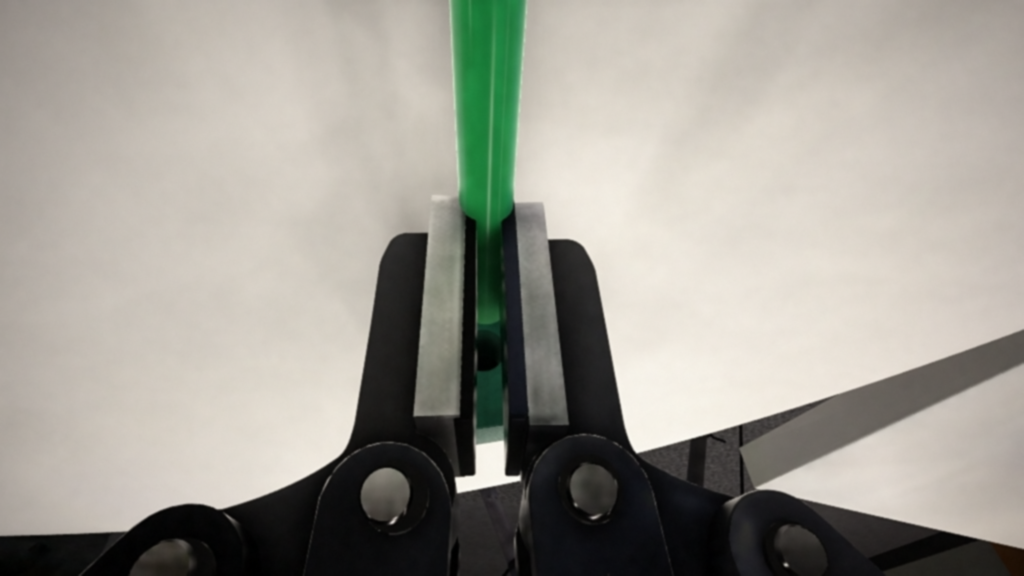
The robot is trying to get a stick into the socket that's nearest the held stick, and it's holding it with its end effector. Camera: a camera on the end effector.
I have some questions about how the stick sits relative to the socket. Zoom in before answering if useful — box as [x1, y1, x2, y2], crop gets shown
[430, 200, 630, 400]
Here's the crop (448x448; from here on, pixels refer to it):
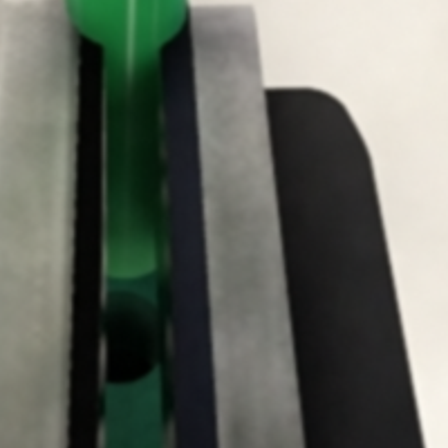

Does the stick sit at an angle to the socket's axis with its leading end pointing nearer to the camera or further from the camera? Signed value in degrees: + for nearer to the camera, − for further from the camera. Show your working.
If it were straight, the stick would be seen about 20° from end-on
It's seen about 36° from end-on
Its tail end leans 36 - 20 = 16° further from the camera, so its leading end points nearer to the camera
Answer: 16

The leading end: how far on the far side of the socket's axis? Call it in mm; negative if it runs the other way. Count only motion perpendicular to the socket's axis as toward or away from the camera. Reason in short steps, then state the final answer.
Leading end at x=124, y=239, socket at x=117, y=336
Gap along the axis ≈ 22.9 mm
Pushed straight in, it lands at x=122, y=313
Its miss has a component of 23.0 px further from the camera
Scale that way ≈ 9.37 px/mm
Offset = 23.0 / 9.37 = 2.5 mm
Answer: 2.5

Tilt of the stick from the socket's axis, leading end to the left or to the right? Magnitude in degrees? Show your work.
Leading end at x=124, y=239
20 mm back along its center line: x=129, y=75
If it were straight, that would be at x=127, y=141
The difference has a component of 0.7 px to the right
At about 14.4 px/mm, that's 0.7 / 14.4 = 0.0 mm
Its tail end leans asin(0.0 / 20) = 0° that way
Answer: 0°

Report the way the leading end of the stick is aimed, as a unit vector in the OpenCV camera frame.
[-0.06, 0.61, 0.79]

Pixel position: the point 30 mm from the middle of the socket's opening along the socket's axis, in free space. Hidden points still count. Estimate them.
x=119, y=238
